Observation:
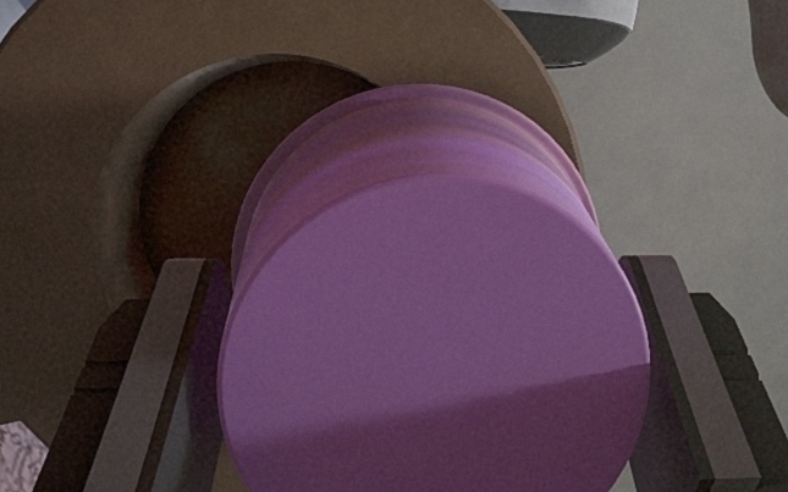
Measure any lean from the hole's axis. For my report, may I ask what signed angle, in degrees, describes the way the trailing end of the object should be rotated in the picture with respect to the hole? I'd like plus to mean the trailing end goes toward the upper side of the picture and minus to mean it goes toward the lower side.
+3.2°
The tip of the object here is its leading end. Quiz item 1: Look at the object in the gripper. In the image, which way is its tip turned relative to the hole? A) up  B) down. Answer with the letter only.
A
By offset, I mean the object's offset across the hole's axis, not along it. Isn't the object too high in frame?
No
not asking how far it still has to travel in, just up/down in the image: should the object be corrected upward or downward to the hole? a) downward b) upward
b
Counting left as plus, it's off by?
-26.1 mm
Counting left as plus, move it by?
26.1 mm
